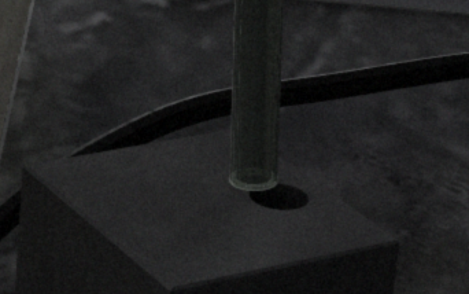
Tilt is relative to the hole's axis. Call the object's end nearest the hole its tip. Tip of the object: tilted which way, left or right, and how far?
4° to the right

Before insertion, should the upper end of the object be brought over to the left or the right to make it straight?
right

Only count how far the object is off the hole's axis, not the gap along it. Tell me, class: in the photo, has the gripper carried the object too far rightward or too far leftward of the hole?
It has carried it too far leftward.

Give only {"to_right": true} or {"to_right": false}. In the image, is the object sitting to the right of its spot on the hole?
{"to_right": false}

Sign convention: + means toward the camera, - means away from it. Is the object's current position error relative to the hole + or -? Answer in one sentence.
The error is -.
